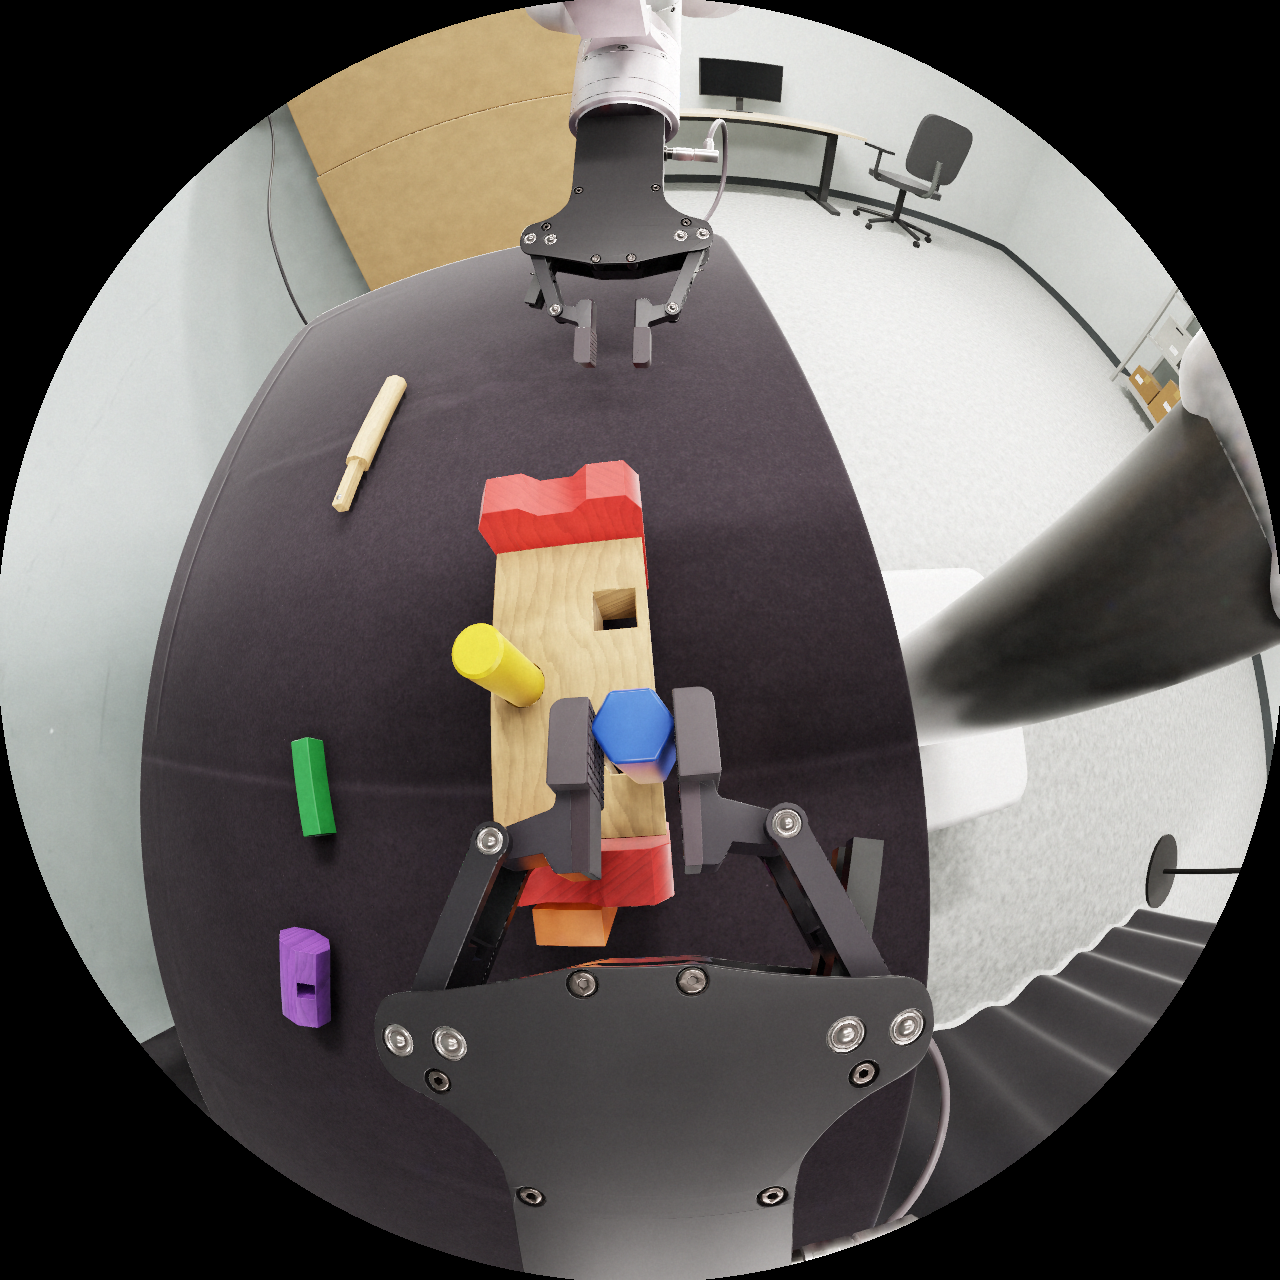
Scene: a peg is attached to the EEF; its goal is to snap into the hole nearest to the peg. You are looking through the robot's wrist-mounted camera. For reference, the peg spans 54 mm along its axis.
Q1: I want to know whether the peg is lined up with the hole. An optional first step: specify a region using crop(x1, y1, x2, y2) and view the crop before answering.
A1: crop(570, 680, 740, 850)
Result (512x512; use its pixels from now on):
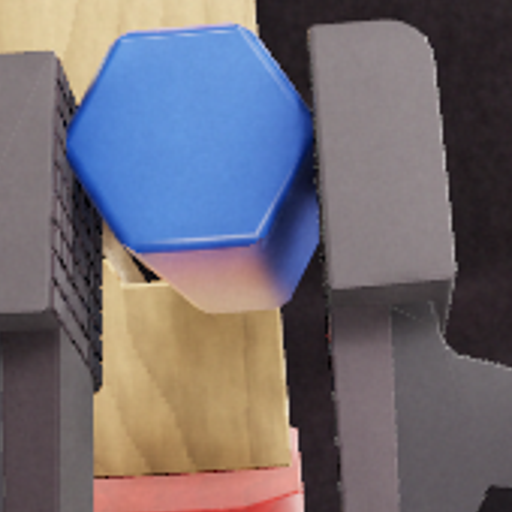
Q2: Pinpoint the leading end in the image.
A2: (238, 240)
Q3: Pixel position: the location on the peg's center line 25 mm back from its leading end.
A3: (220, 203)
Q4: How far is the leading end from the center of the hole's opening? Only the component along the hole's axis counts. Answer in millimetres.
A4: Can't tell exactly when looking along the axis: about 5 to 21 mm. A look from the side would settle it.
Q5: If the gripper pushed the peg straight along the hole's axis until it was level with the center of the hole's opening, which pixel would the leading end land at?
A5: (241, 243)
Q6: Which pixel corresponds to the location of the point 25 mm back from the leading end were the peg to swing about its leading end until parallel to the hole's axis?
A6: (228, 225)
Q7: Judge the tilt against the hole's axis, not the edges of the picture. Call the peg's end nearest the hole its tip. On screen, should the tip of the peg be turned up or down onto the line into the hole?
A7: up
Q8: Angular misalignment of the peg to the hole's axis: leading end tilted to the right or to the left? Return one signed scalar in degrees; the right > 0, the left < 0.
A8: +2
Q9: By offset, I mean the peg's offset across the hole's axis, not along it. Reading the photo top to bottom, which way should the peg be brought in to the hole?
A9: Toward the top
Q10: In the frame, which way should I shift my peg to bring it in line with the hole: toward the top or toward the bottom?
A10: top
